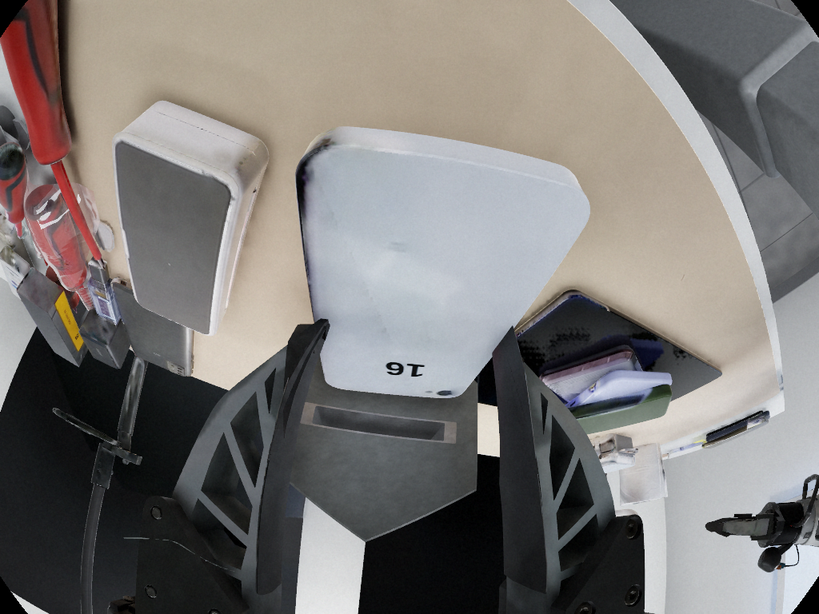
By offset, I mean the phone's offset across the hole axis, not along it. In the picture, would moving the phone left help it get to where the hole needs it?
Yes
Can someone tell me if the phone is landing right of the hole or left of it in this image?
It's landing right of it.
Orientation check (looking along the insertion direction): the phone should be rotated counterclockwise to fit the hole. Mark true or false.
False
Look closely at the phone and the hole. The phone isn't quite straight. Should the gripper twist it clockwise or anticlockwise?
clockwise
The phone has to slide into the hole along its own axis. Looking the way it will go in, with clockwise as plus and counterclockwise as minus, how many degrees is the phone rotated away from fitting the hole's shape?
-3°
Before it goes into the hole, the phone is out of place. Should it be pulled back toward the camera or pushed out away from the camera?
Pulled back
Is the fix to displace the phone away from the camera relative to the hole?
No
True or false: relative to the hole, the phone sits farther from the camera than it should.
True
